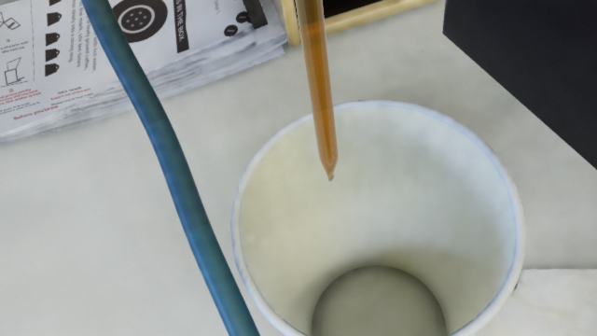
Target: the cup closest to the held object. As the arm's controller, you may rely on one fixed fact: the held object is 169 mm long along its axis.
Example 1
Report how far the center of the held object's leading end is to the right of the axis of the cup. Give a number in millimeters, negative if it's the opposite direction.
-11

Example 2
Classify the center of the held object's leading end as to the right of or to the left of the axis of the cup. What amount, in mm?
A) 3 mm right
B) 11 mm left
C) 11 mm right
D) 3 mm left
B

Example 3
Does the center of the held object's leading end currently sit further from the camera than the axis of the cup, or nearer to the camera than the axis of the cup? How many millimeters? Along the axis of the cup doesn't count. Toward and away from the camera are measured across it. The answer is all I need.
8 mm further

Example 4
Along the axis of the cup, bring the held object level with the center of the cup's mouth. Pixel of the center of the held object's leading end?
(333, 192)

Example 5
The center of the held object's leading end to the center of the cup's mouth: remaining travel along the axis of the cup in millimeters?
9 mm

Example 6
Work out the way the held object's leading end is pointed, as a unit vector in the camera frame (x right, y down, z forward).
[0.12, 0.58, 0.81]

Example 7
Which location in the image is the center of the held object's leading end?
(331, 176)

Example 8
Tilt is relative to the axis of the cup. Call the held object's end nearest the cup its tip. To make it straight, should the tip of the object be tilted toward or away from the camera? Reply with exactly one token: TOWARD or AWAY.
AWAY

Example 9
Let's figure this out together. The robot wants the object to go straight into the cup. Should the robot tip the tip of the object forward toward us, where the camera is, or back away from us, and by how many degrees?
Back away from us, 2 degrees.

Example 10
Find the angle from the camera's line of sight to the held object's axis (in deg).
35

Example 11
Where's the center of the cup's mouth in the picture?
(372, 212)
